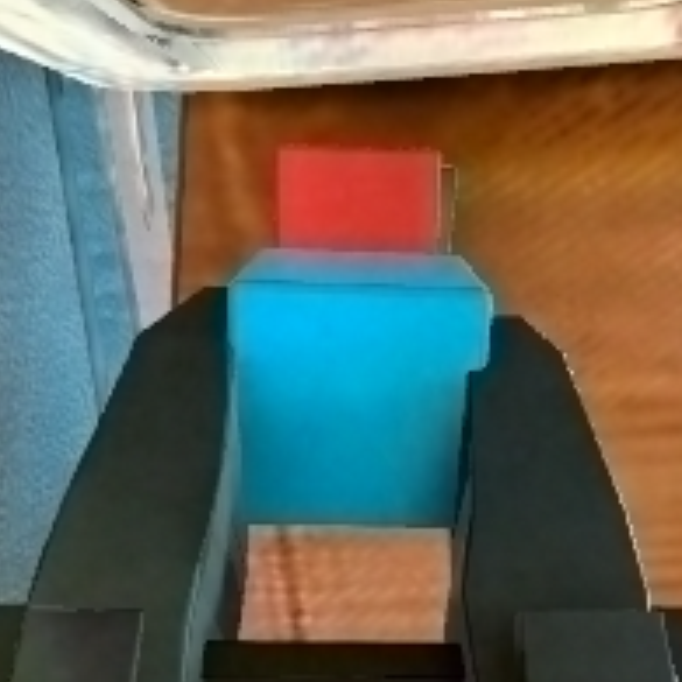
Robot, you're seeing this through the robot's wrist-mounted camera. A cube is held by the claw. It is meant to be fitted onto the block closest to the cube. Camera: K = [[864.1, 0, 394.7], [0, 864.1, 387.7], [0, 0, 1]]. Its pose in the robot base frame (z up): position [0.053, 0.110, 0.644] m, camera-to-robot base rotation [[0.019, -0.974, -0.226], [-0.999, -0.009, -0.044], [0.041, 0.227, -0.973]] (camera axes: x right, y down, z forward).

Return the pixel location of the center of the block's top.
[355, 317]
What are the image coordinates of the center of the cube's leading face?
[358, 352]
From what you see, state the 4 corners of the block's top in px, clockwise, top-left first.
[271, 145], [442, 149], [432, 473], [276, 472]
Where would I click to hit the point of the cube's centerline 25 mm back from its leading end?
[357, 403]
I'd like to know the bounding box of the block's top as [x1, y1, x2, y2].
[271, 145, 442, 473]
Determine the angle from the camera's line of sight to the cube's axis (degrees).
14°
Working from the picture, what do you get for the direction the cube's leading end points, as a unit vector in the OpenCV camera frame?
[-0.04, -0.28, 0.96]
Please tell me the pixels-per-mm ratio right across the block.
5.5
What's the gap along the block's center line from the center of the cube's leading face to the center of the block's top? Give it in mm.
Hard to tell when looking along the axis: roughly 24 to 41 mm. A look from the side would help.
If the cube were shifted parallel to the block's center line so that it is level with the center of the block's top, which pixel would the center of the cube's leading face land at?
[358, 318]
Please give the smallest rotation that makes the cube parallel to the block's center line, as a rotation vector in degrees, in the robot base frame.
[0, 3, 0]
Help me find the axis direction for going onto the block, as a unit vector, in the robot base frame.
[0.00, 0.00, -1.00]
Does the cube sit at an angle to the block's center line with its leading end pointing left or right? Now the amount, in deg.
0°
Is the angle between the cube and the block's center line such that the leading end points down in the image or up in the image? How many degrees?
up, 3°
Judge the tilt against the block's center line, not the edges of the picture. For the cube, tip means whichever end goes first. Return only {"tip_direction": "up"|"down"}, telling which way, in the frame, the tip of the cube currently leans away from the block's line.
{"tip_direction": "up"}
